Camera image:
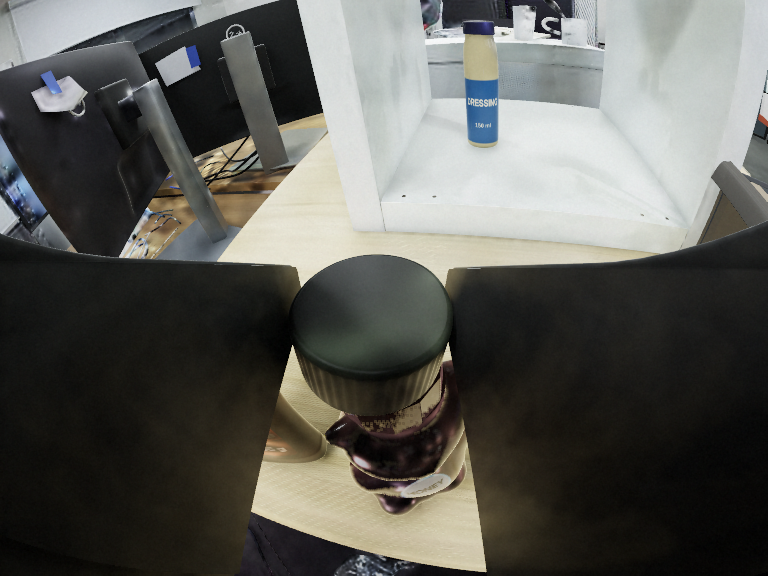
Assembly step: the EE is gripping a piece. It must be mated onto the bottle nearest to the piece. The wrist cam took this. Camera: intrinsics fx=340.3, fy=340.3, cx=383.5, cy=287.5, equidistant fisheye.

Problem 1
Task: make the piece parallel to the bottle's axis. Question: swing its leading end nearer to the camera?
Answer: yes
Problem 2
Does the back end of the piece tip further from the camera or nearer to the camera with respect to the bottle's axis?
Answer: nearer
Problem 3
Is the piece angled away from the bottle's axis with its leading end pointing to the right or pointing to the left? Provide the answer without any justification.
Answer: left
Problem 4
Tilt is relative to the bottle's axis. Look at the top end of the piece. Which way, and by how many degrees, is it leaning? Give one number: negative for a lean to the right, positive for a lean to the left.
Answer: -8°
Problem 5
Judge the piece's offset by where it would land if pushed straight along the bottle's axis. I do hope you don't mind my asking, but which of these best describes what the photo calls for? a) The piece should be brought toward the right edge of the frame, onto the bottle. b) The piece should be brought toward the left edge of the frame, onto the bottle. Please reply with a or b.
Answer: a
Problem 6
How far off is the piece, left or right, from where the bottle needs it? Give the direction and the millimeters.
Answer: 2.1 mm left
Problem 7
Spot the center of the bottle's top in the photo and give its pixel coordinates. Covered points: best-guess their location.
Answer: (382, 359)
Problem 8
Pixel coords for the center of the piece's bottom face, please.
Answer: (370, 349)
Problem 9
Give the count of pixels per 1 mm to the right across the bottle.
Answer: 3.6
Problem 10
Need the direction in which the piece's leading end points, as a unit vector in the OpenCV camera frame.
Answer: [-0.01, 0.66, 0.75]
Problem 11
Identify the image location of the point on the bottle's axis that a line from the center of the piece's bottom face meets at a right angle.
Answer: (379, 349)
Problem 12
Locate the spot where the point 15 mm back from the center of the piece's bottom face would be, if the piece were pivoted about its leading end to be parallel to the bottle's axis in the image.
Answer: (359, 315)
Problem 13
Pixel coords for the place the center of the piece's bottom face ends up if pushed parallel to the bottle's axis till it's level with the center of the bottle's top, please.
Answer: (374, 360)
